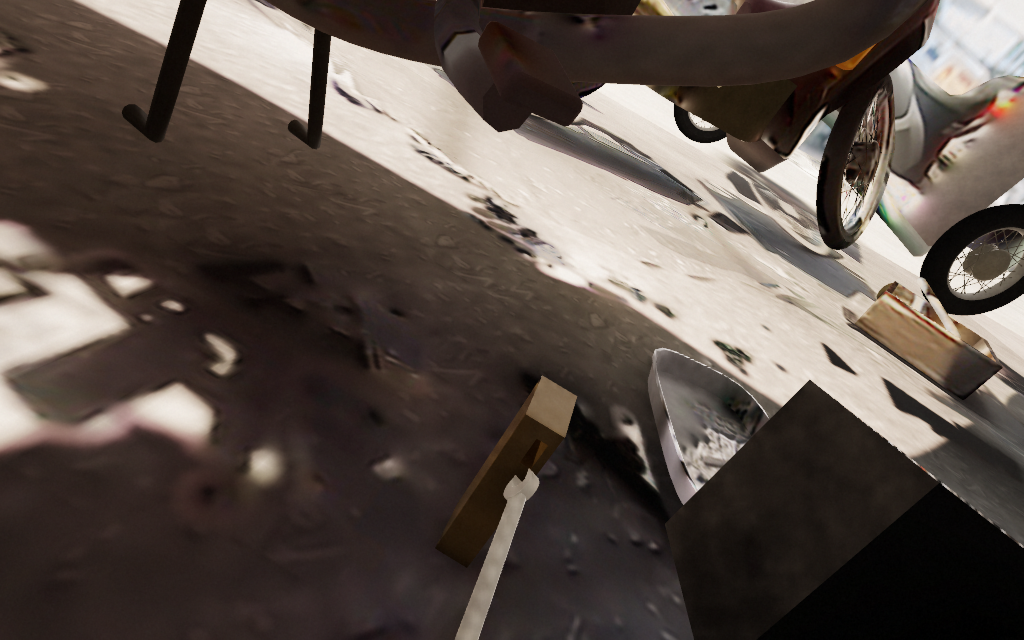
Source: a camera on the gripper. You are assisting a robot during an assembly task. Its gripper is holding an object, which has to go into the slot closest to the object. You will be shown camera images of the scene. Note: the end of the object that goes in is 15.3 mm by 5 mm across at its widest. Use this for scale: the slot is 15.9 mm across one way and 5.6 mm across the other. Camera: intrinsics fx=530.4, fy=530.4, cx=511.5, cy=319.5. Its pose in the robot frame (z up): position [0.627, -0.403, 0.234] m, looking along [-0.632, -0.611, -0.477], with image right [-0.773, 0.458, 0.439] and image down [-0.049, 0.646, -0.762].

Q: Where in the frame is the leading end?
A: (525, 475)
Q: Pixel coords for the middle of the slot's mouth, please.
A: (533, 454)
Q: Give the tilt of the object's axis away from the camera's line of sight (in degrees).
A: 42°
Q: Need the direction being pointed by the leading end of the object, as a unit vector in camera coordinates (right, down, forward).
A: [0.26, -0.39, 0.88]
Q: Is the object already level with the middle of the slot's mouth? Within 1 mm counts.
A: No
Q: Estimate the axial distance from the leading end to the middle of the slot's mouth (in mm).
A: 7.2 mm
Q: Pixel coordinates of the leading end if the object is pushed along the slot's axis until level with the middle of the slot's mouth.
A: (529, 464)
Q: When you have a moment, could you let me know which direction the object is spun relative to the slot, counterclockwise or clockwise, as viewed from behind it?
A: Clockwise
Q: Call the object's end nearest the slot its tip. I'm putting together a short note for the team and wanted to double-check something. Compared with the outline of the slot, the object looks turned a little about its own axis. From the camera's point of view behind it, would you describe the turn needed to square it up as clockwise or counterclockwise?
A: Counterclockwise
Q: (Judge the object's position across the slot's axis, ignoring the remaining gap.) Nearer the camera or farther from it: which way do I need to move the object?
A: Nearer the camera.
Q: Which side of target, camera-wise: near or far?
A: Far.
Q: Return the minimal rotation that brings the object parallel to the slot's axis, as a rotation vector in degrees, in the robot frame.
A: [0, 0, 0]
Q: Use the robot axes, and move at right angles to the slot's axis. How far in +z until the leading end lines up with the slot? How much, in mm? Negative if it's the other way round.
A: 6.2
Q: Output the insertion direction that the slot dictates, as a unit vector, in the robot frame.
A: [-0.74, -0.67, 0.00]
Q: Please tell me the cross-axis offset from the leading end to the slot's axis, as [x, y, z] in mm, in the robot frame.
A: [0.8, -0.9, 6.2]
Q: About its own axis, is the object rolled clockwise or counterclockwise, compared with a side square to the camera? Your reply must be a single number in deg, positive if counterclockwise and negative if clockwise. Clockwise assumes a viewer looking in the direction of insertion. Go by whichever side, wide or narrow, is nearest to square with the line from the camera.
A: -35
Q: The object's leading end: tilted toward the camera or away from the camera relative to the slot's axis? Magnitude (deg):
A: 0°
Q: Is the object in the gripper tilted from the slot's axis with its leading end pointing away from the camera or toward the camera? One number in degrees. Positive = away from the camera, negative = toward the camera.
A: 0
